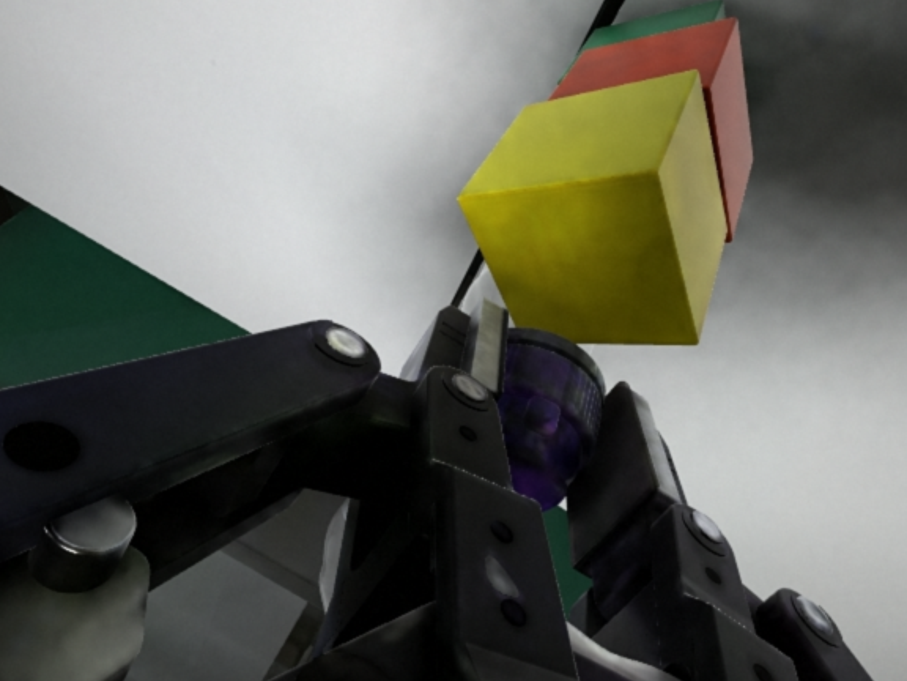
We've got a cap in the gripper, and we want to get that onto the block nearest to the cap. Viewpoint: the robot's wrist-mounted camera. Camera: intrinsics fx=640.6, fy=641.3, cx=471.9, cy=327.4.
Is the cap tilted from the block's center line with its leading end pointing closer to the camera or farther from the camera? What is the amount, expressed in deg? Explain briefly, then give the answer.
Leading end at (533, 380)
20 mm back along its center line: (512, 451)
If it were straight, that would be at (499, 452)
The difference has a component of 5.8 px closer to the camera
At about 2.49 px/mm, that's 5.8 / 2.49 = 2.3 mm
Its rear end leans asin(2.3 / 20) = 7° that way, so its leading end points farther from the camera
Answer: 7° farther
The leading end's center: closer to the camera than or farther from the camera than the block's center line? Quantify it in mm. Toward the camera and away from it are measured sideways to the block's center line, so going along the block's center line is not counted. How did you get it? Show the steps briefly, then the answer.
Leading end at (533, 380), block at (577, 273)
Gap along the axis ≈ 30.7 mm
Pushed straight on, it lands at (574, 291)
Its miss has a component of 17.7 px farther from the camera
Scale that way ≈ 2.92 px/mm
Offset = 17.7 / 2.92 = 6.1 mm
Answer: 6.1 mm farther
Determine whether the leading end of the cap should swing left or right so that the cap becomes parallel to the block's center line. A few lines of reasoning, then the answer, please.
Leading end at (533, 380)
20 mm back along its center line: (512, 451)
If it were straight, that would be at (499, 452)
The difference has a component of 11.3 px right
At about 5.01 px/mm, that's 11.3 / 5.01 = 2.3 mm
Its rear end leans asin(2.3 / 20) = 7° that way, so its leading end points left
Answer: right
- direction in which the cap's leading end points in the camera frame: [0.27, -0.65, 0.71]
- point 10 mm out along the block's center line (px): (564, 300)
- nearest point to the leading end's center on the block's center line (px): (534, 363)
